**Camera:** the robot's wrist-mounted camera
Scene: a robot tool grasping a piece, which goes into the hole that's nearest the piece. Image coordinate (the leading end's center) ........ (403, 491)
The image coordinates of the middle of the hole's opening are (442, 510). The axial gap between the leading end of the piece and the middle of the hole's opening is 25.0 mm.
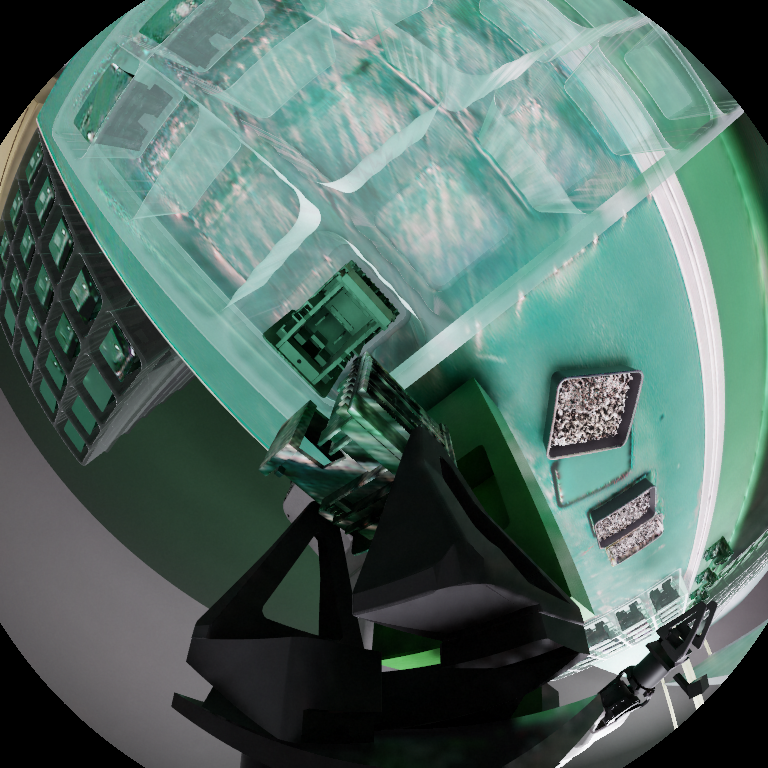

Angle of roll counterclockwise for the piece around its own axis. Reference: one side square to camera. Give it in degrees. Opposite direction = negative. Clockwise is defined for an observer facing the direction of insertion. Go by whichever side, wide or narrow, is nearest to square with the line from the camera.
-33
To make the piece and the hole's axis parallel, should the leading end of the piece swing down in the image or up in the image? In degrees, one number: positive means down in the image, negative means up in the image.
1
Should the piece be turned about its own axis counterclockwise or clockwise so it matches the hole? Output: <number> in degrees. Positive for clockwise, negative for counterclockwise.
-1
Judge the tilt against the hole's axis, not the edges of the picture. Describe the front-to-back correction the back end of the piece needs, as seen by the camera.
Leaning away from the camera
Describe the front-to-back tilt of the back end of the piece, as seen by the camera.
Leaning toward the camera
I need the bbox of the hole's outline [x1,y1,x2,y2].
[393, 442, 511, 581]
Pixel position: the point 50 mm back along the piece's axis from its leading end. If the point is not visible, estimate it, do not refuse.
(322, 423)
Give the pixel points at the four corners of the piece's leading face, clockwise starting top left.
(363, 479), (447, 423), (466, 508), (352, 562)
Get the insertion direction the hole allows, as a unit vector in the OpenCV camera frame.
[0.68, 0.68, 0.27]
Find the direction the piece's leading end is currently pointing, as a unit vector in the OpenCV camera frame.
[0.67, 0.68, 0.31]
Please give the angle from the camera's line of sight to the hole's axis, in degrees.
50 degrees
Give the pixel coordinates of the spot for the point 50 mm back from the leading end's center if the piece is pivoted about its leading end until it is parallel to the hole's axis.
(322, 421)
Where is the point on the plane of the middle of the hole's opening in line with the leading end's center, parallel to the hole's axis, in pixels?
(435, 517)
